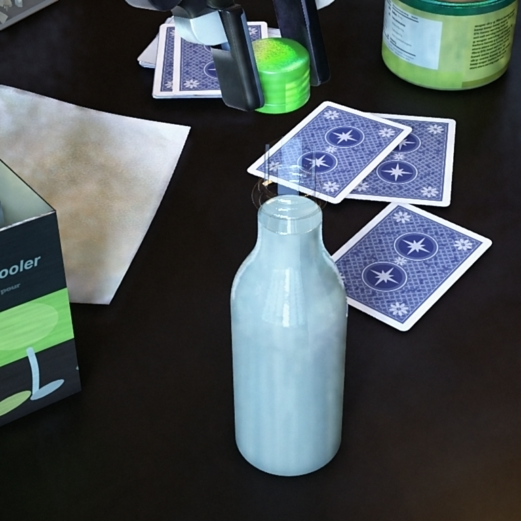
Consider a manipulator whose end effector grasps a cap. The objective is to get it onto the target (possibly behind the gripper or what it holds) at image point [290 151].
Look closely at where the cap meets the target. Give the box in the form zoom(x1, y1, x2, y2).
zoom(210, 40, 370, 200)
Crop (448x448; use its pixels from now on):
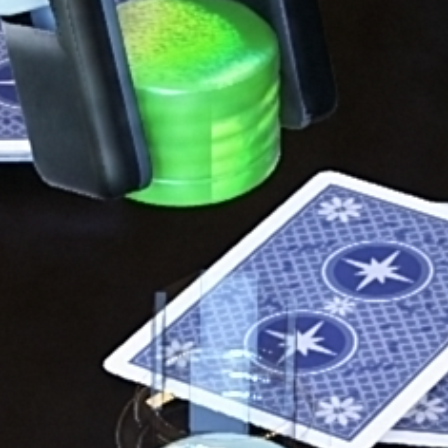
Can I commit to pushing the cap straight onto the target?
Not yet. Shift the cap 6 mm to the right and 10 mm toward the viewer. Then slide it straight on.
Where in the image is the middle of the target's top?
x=225, y=312
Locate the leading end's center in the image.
x=182, y=153
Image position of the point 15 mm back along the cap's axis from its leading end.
x=180, y=55
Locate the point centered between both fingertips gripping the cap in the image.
x=190, y=148
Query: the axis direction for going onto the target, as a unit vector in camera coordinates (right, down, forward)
[0.01, 0.75, 0.66]
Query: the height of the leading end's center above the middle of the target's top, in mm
19 mm
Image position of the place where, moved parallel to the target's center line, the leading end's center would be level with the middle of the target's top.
x=182, y=271
